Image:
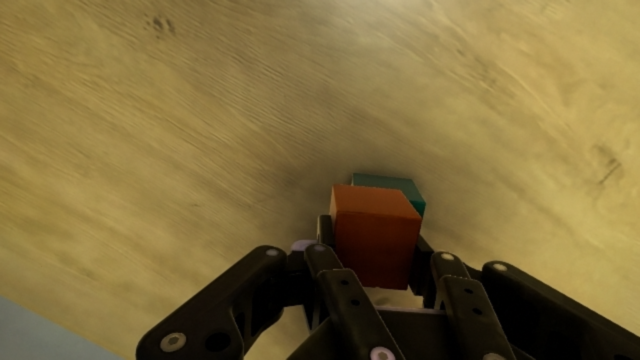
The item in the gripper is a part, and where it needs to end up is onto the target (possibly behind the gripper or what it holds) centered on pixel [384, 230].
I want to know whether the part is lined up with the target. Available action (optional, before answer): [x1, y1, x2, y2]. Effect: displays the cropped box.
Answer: [260, 40, 520, 300]
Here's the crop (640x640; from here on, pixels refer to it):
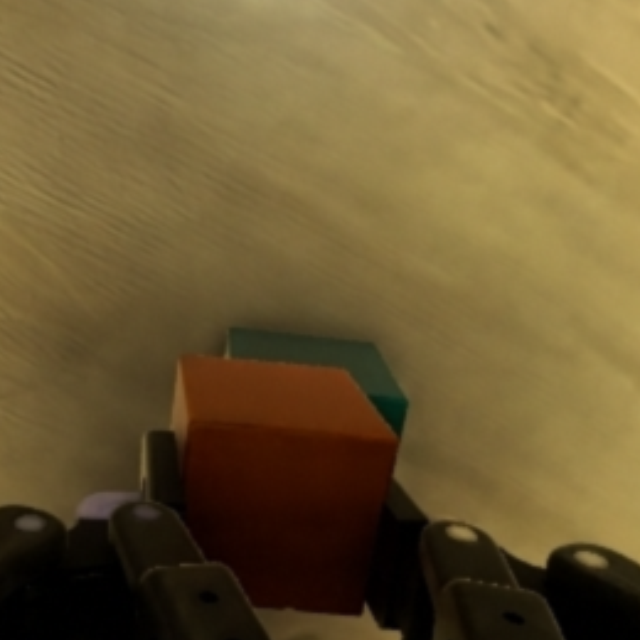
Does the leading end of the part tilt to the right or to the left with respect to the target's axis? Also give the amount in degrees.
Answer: 5° left
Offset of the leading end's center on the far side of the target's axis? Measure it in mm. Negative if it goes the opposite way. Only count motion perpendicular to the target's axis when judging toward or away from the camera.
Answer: -28.3
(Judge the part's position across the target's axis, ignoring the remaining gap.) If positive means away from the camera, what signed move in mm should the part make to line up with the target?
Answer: +28.3 mm
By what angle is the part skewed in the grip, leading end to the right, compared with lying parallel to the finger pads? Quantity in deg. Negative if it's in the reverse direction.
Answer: 1
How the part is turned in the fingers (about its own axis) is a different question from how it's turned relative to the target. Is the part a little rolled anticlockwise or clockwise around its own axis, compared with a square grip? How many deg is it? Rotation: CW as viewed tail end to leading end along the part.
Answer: 1° clockwise
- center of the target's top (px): [305, 469]
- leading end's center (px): [251, 436]
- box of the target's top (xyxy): [208, 378, 411, 555]
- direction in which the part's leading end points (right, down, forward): [0.00, -0.29, 0.96]
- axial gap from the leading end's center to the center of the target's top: 32.3 mm
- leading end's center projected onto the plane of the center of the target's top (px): [246, 386]
